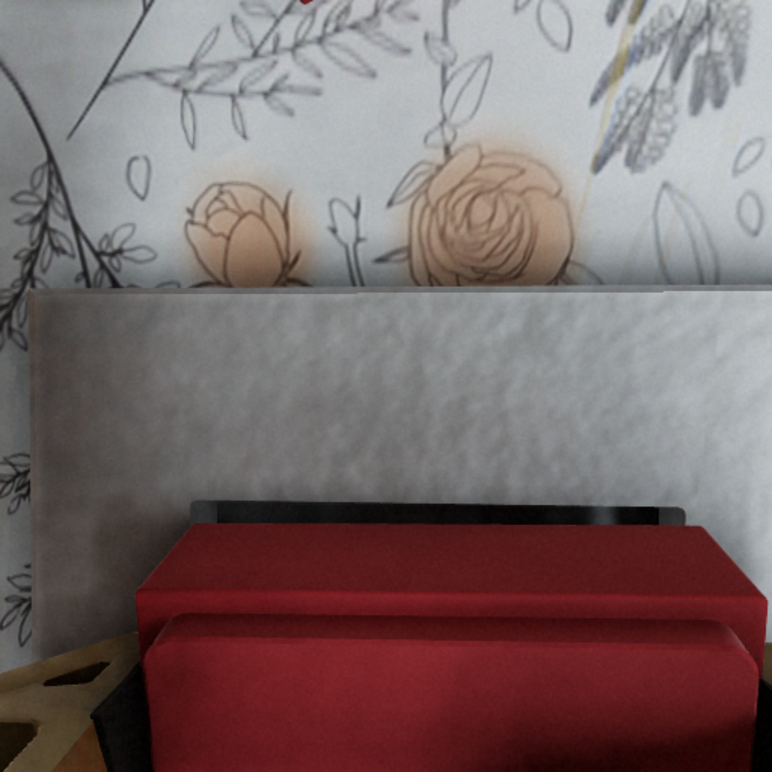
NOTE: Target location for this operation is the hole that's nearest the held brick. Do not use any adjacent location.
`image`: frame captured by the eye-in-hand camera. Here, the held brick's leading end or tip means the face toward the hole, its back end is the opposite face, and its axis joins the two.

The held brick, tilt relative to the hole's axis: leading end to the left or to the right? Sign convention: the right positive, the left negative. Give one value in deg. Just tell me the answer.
-1
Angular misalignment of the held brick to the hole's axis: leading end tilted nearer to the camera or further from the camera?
nearer
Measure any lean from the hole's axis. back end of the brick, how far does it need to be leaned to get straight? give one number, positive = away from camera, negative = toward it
-10°
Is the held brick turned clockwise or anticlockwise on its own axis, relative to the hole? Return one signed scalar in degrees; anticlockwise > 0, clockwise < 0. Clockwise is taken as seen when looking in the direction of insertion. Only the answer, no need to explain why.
1
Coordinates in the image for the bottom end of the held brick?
(443, 641)
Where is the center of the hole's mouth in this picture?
(431, 627)
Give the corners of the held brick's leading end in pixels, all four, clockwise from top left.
(190, 522), (705, 524), (691, 758), (206, 745)
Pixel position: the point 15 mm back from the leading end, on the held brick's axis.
(443, 711)
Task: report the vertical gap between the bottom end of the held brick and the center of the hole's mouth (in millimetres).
3.0 mm
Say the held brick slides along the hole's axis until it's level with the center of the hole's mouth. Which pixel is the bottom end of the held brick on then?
(443, 633)
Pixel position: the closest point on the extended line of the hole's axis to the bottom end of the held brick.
(431, 635)
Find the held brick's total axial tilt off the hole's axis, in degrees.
10 degrees
